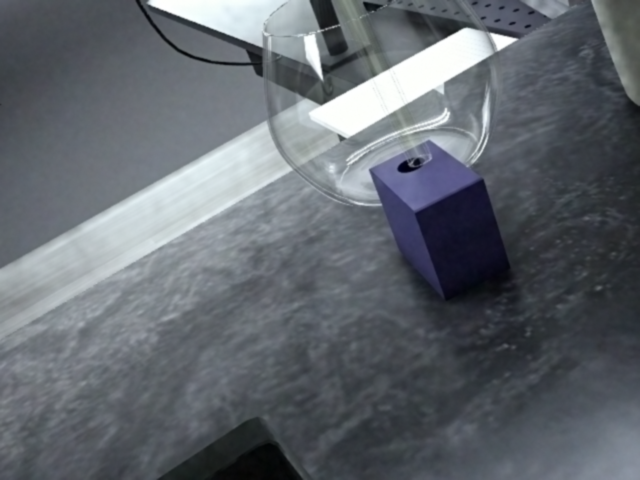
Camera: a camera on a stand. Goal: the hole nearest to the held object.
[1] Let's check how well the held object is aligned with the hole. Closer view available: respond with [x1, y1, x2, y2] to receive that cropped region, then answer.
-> [350, 60, 470, 180]
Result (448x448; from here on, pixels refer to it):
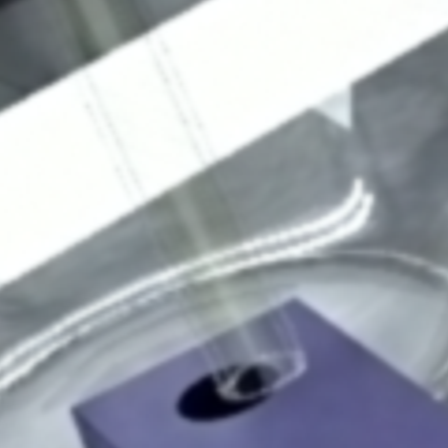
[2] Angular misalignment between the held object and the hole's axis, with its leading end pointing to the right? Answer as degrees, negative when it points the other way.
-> 5
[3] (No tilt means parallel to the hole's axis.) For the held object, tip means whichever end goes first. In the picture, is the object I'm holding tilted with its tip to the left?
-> No
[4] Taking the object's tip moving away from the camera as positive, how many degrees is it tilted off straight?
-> -3°
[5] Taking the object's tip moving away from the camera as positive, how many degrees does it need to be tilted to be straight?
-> 3°
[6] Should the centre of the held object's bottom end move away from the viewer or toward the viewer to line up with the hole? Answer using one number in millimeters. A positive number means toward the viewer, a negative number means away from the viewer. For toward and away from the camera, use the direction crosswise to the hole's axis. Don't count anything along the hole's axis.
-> -2
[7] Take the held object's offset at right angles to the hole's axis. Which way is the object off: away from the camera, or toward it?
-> toward
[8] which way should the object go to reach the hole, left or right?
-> left
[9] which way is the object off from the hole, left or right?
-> right
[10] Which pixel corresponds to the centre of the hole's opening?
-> (228, 392)
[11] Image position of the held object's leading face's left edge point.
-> (222, 395)
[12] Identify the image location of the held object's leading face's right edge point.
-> (306, 357)
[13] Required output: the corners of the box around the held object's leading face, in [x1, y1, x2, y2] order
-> [221, 351, 307, 402]
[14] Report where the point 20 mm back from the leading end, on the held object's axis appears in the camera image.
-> (193, 222)
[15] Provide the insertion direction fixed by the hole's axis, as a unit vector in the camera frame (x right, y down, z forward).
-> [0.35, 0.81, 0.48]
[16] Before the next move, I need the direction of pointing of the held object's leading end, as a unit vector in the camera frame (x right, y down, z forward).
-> [0.44, 0.80, 0.41]
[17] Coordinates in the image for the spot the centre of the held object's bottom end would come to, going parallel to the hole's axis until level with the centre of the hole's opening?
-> (267, 387)
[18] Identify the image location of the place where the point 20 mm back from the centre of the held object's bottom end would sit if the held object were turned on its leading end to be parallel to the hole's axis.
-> (210, 219)
